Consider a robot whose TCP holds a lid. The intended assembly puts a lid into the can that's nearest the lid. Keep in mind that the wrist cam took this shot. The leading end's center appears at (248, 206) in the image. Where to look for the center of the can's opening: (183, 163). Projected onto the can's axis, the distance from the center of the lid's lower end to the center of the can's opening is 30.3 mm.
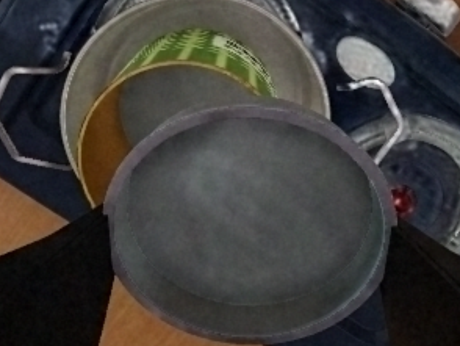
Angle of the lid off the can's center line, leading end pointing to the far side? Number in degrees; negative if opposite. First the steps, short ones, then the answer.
If it were straight, the lid would be seen about 30° from end-on
It's seen about 38° from end-on
Its back end leans 38 - 30 = 8° to the far side, so its leading end points to the near side
Answer: -8
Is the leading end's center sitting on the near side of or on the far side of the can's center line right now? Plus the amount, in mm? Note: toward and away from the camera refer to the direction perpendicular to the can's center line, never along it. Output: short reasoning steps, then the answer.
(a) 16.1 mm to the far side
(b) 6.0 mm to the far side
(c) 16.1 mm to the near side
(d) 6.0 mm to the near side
Leading end at (248, 206), can at (183, 163)
Gap along the axis ≈ 30.3 mm
Pushed straight in, it lands at (248, 153)
Its miss has a component of 18.8 px to the near side
Scale that way ≈ 3.15 px/mm
Offset = 18.8 / 3.15 = 6.0 mm
Answer: d
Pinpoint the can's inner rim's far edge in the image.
(171, 253)
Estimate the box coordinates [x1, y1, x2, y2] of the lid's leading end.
[125, 93, 374, 300]
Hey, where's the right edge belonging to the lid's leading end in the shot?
(371, 222)
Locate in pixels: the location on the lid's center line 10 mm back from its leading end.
(248, 235)
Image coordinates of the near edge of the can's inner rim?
(195, 64)
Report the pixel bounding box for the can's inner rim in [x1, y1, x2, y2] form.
[80, 64, 284, 253]
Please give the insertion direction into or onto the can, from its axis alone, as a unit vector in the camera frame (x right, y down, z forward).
[0.00, -0.22, 0.98]
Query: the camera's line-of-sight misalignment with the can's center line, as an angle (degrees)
26 deg
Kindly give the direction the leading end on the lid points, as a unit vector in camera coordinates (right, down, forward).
[0.02, -0.36, 0.93]
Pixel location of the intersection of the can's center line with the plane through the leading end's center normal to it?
(167, 218)
